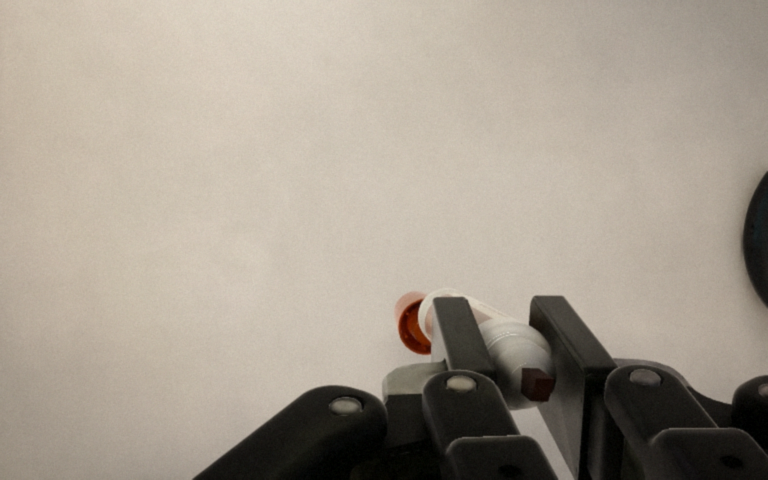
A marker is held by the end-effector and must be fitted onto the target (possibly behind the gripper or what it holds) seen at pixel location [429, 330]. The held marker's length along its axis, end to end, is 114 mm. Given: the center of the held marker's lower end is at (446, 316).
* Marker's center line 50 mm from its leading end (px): (475, 338)
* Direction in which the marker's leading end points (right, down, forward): [-0.06, -0.01, 1.00]
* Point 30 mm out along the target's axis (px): (449, 354)
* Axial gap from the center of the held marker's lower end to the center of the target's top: 2.0 mm
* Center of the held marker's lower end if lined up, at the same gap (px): (431, 331)
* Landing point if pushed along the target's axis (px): (445, 315)

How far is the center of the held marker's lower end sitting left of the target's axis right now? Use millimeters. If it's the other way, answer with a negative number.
-4.7

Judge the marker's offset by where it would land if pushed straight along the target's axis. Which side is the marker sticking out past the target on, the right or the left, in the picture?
right

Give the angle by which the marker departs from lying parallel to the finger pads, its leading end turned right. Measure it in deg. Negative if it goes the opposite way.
0

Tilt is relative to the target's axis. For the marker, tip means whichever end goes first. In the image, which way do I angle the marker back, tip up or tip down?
Tip up

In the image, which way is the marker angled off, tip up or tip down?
Tip down

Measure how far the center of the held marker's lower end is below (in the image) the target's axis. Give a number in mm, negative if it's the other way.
-4.6

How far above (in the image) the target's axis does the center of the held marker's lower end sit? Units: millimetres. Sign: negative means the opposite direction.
4.6

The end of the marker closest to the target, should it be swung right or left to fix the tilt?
It should be swung left.
